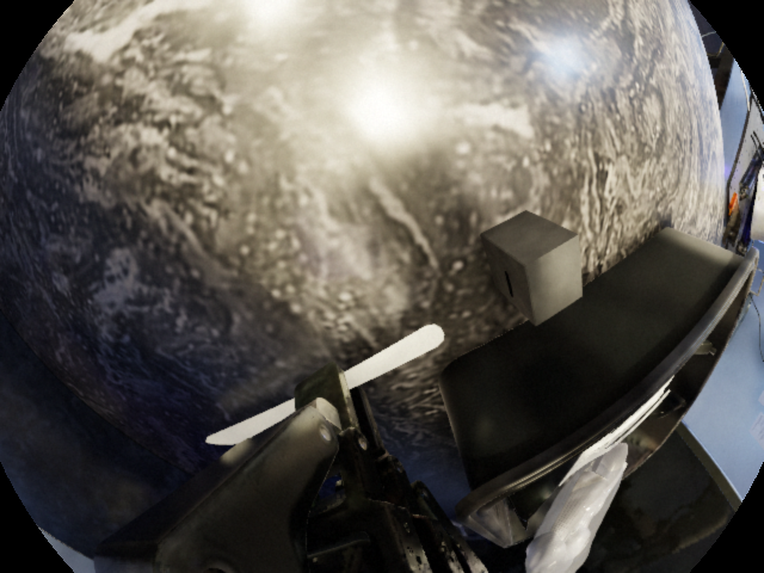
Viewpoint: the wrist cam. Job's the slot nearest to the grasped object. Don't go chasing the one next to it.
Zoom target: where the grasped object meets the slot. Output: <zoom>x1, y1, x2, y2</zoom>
<zoom>330, 210, 560, 440</zoom>
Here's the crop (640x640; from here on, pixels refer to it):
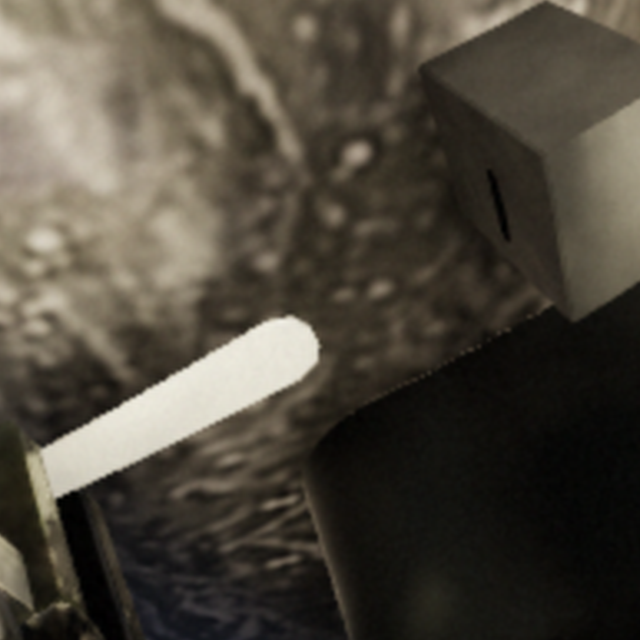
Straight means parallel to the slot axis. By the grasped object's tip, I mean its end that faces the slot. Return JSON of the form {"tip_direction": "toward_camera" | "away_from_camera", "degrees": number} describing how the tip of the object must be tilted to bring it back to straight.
{"tip_direction": "away_from_camera", "degrees": 5}
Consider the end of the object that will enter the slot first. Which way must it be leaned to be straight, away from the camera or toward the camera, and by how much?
Away from the camera, 5°
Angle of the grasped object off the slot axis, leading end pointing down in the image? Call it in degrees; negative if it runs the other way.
-3
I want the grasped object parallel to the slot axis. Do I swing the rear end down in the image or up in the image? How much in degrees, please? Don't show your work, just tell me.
3 degrees up
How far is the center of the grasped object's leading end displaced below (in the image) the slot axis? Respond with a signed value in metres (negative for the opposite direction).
+0.003
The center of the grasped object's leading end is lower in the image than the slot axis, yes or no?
Yes
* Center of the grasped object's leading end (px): [313, 333]
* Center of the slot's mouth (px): [499, 207]
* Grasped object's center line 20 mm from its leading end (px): [194, 402]
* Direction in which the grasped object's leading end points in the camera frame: [0.84, -0.52, -0.14]
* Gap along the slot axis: 0.033 m
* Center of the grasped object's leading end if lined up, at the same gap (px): [303, 313]
